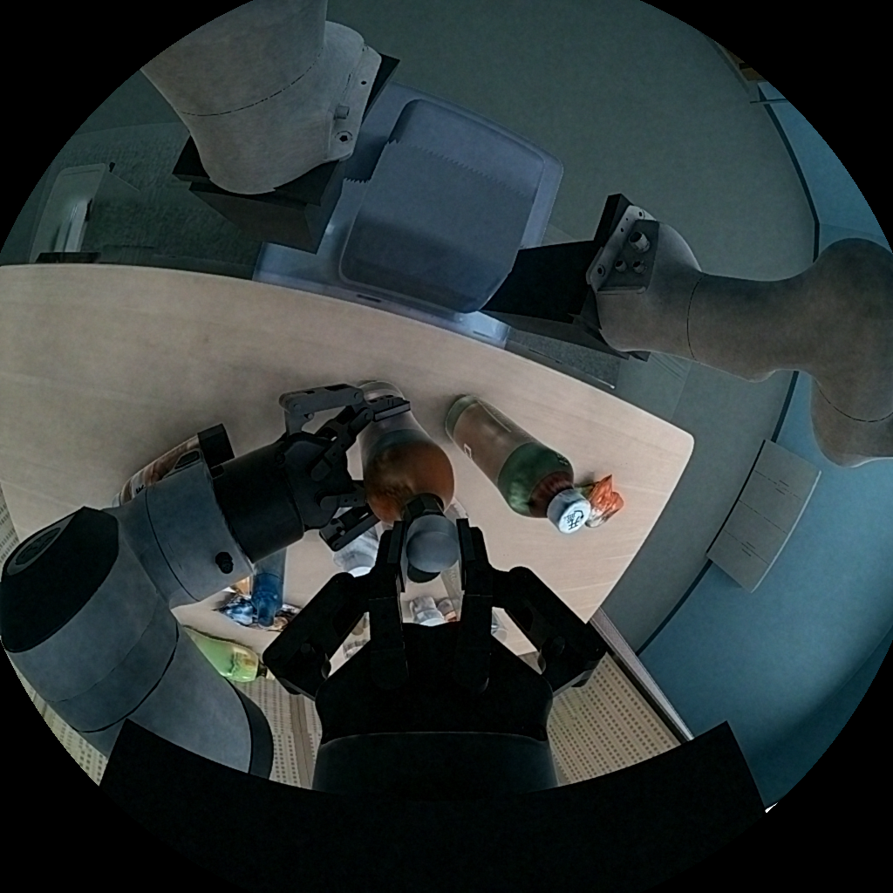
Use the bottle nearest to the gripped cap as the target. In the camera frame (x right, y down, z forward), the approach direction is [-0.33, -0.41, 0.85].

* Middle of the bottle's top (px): [428, 525]
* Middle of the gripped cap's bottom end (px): [432, 534]
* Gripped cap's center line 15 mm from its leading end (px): [433, 551]
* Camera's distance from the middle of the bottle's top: 19.7 cm
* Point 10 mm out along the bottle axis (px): [433, 536]
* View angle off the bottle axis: 42°
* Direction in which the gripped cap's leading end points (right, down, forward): [-0.04, -0.39, 0.92]
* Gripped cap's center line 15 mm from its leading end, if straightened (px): [441, 551]
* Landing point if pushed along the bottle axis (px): [430, 530]
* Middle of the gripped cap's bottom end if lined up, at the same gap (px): [430, 529]
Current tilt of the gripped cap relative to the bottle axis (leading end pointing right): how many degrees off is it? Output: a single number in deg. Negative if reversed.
15
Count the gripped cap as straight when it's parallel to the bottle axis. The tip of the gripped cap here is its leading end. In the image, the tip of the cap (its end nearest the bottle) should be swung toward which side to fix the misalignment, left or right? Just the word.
left
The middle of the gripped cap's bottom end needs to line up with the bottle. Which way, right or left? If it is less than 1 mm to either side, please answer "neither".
neither
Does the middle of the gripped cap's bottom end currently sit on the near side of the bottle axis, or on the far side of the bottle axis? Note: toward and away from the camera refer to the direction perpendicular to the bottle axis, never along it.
Far side
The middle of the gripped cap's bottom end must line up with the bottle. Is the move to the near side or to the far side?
Near side
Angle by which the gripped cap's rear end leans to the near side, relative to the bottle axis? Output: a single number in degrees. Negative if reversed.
8
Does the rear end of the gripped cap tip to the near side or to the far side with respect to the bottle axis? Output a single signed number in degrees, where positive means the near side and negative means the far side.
8
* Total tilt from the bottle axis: 17°
